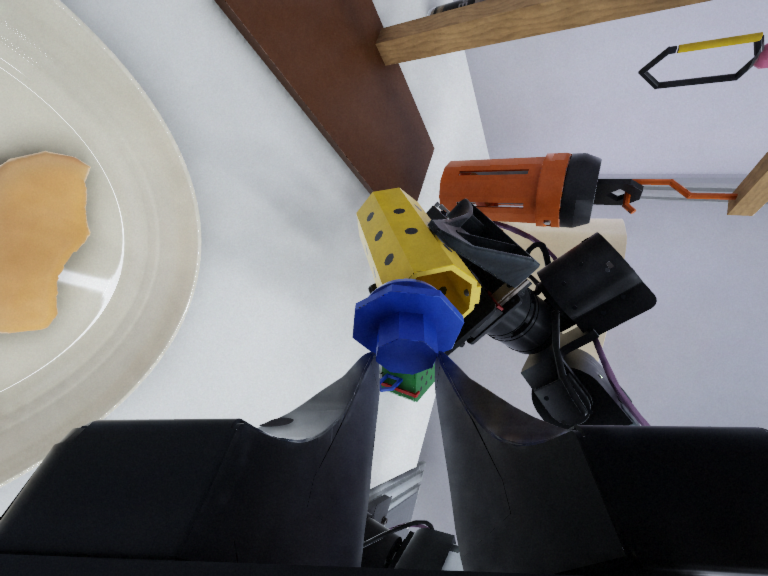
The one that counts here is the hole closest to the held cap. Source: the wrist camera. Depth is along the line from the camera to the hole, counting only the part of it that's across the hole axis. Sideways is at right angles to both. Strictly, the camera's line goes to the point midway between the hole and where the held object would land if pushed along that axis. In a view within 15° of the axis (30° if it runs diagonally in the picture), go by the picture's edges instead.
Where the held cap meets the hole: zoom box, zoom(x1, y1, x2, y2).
zoom(270, 170, 510, 410)
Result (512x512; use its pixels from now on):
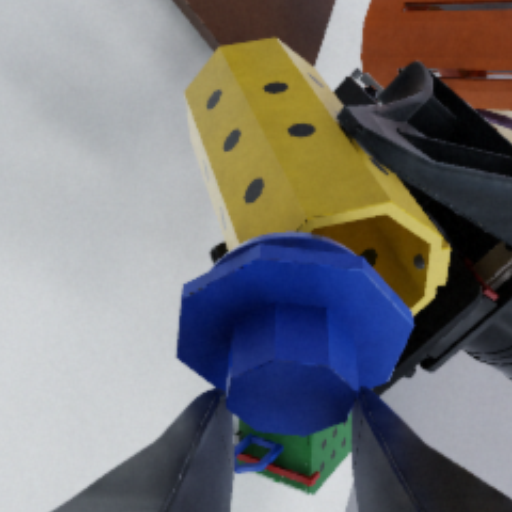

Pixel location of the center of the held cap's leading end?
[290, 289]

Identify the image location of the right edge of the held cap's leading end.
[370, 269]

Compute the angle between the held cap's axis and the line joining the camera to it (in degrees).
47°

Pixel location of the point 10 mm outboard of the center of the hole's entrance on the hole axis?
[363, 317]

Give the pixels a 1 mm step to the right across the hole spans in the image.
4.2

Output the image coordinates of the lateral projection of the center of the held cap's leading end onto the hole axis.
[357, 305]

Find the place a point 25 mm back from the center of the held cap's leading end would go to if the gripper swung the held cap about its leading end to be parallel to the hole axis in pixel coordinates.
[325, 373]

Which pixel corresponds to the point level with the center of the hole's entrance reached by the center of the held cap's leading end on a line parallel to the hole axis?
[283, 272]

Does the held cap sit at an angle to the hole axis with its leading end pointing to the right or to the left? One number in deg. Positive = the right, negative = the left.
16

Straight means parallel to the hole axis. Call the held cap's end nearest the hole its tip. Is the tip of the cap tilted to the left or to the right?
The tip is tilted to the right.

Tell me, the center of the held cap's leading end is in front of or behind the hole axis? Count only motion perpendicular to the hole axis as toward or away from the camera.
in front

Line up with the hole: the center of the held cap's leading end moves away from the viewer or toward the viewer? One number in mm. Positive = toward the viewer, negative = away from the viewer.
-13.9

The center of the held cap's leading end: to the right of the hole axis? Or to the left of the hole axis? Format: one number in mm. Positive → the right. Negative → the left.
-12.0

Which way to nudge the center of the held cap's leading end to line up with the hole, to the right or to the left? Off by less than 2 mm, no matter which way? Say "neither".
right

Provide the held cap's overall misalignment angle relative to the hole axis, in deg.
16°
